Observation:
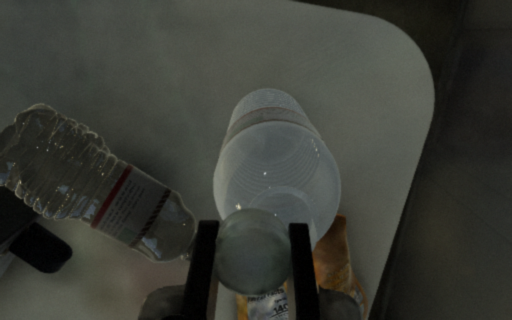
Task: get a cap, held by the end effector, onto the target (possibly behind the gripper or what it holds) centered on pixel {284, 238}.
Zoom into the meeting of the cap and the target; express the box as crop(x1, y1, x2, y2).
crop(130, 80, 370, 320)
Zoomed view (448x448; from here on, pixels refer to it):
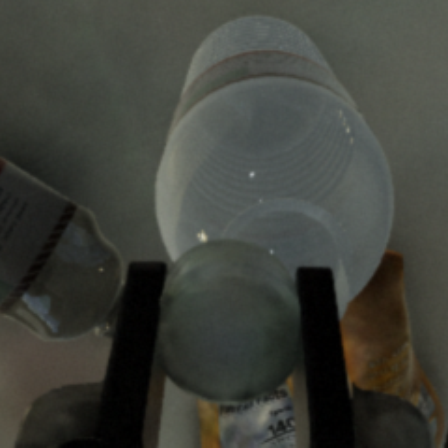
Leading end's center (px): [228, 305]
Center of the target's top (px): [288, 295]
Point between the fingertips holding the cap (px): [229, 299]
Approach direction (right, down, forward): [0.00, -0.31, 0.95]
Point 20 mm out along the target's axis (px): [297, 355]
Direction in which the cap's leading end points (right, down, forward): [-0.02, -0.18, 0.98]
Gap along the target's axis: 3.7 mm
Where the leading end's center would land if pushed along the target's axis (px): [228, 295]
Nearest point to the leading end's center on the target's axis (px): [290, 305]
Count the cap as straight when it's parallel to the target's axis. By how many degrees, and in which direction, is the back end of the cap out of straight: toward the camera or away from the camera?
7.8°, toward the camera
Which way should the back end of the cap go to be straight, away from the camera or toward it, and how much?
Away from the camera, 7.8 degrees.
